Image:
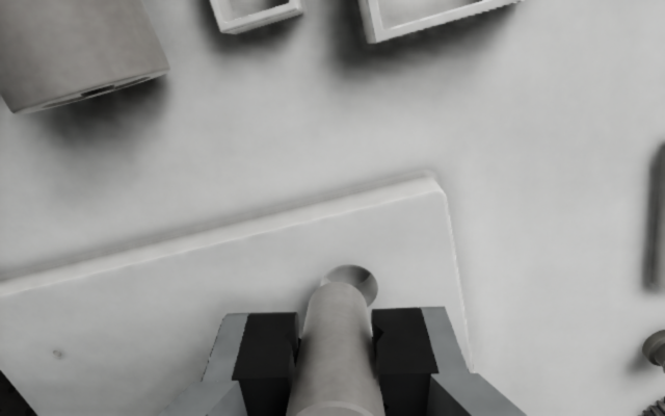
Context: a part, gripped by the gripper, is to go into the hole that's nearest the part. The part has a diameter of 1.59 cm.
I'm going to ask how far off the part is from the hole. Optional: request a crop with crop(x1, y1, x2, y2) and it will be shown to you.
crop(230, 206, 440, 416)
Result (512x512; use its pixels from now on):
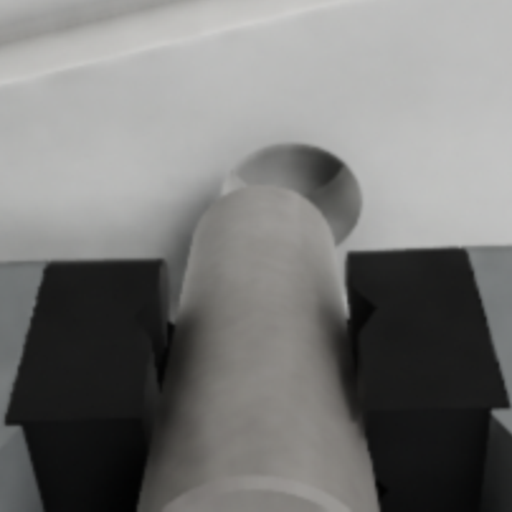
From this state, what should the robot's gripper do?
Tilt the part's rear end 15° away from the camera, pivoting on its leading end. Move the part 3.4 mm right. Then slide it straight in.
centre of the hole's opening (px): (290, 204)
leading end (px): (263, 251)
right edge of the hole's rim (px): (361, 202)
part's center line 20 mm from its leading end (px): (261, 345)
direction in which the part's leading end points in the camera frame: [0.02, -0.15, 0.99]
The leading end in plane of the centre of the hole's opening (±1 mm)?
no
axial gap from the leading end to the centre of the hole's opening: 8.9 mm
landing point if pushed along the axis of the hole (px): (262, 204)
